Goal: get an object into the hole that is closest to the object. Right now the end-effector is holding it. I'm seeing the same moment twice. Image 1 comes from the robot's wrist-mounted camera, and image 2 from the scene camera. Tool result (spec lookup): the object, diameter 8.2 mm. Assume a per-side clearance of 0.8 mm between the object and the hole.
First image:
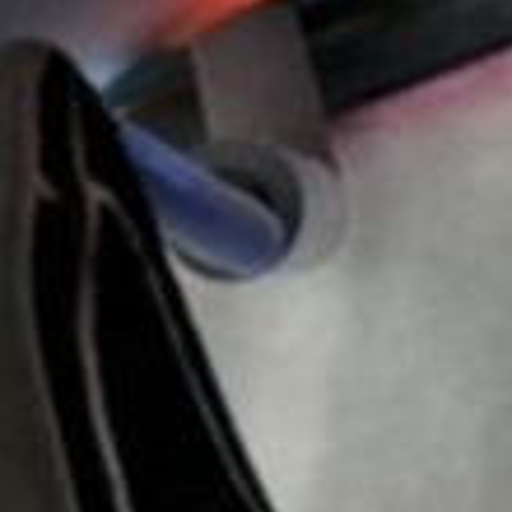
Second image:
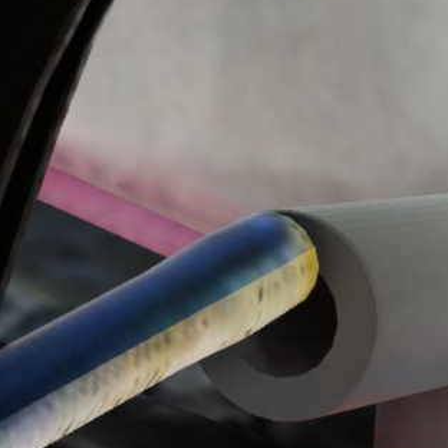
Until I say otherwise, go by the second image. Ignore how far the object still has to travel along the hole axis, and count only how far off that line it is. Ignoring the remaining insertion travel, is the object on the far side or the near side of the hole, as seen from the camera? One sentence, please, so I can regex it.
It is on the near side.
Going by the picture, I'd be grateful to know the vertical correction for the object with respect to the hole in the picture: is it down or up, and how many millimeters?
Down, 5 mm
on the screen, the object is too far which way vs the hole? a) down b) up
b
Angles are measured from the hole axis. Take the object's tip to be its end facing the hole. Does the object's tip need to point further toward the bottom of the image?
Yes
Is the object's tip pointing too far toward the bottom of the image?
No
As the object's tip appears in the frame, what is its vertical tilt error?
Tip tilted up
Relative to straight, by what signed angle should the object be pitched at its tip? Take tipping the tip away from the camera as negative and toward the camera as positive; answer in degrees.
-3°
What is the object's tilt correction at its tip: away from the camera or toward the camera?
The tip needs 3° away from the camera.
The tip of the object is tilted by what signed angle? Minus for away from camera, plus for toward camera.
+3°
